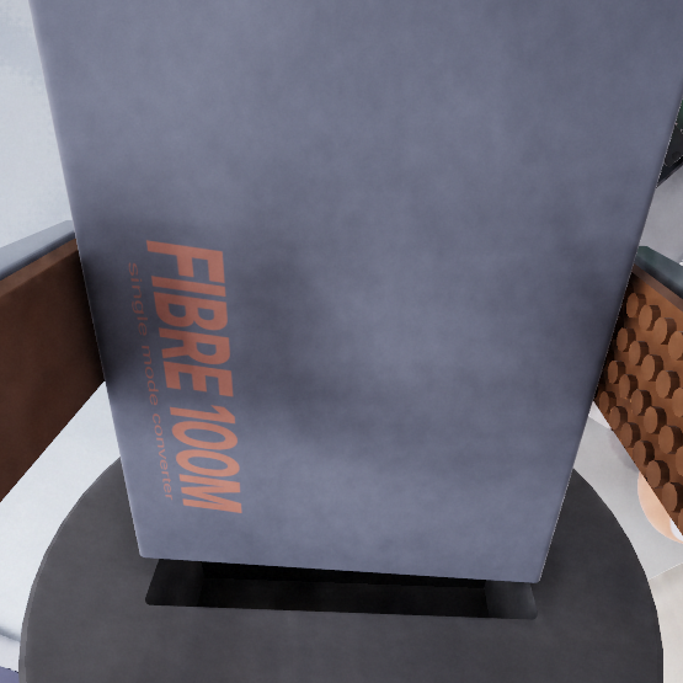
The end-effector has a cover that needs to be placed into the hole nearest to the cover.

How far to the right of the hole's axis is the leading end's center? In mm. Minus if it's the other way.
-0.3
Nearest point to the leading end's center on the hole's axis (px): [343, 504]
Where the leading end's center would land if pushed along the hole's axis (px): [341, 557]

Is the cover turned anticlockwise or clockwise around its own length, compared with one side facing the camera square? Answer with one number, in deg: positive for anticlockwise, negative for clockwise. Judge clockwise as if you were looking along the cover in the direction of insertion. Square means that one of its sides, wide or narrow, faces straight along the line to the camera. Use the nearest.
-1

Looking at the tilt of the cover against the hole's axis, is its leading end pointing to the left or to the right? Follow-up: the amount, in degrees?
Left, 1°

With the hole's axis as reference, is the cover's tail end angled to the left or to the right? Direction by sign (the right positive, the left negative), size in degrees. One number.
1
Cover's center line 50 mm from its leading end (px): [352, 270]
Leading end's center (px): [341, 516]
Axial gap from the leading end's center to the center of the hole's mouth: 12.6 mm
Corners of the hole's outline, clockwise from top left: [185, 486], [507, 497], [539, 619], [142, 604]

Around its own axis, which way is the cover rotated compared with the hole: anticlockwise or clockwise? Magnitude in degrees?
Clockwise, 1°

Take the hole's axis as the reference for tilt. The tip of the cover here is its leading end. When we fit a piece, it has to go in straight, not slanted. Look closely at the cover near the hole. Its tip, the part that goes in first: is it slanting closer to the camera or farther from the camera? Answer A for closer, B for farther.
A
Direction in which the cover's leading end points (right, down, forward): [-0.03, 0.87, 0.50]
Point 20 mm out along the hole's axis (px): [343, 478]
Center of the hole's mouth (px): [342, 545]

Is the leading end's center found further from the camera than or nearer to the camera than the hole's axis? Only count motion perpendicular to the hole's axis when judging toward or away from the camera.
Nearer

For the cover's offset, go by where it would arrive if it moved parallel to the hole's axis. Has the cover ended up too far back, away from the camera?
No
